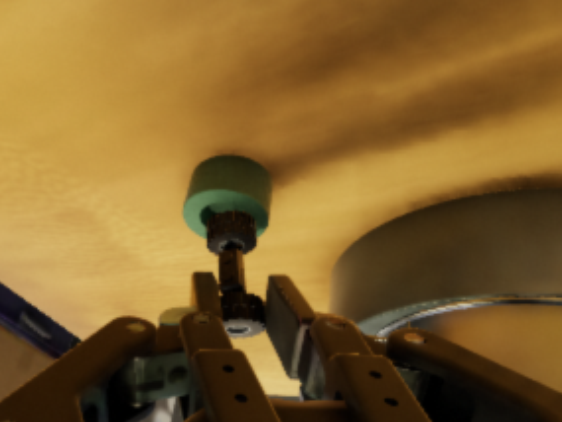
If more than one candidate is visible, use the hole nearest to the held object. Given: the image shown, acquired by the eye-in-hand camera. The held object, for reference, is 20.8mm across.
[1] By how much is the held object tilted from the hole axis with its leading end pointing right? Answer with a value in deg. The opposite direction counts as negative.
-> -12
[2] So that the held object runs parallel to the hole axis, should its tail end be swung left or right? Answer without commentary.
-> left
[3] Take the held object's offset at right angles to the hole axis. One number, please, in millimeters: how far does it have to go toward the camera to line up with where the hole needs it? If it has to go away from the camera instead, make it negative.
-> -2.2 mm
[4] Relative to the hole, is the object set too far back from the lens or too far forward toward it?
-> Too far forward toward the lens, 2.2 mm.
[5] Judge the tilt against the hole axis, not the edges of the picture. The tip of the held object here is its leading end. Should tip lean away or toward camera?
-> away
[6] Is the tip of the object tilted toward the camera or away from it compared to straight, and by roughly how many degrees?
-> Toward the camera, 3°
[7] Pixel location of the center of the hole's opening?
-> (224, 219)
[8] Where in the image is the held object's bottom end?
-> (230, 223)
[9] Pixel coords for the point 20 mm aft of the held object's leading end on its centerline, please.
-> (233, 263)
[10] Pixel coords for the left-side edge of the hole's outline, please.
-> (199, 215)
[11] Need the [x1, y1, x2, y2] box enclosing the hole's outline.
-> [199, 202, 249, 234]
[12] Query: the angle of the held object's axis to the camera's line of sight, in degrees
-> 55 degrees
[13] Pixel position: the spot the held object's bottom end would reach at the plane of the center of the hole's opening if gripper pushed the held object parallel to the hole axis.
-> (231, 217)
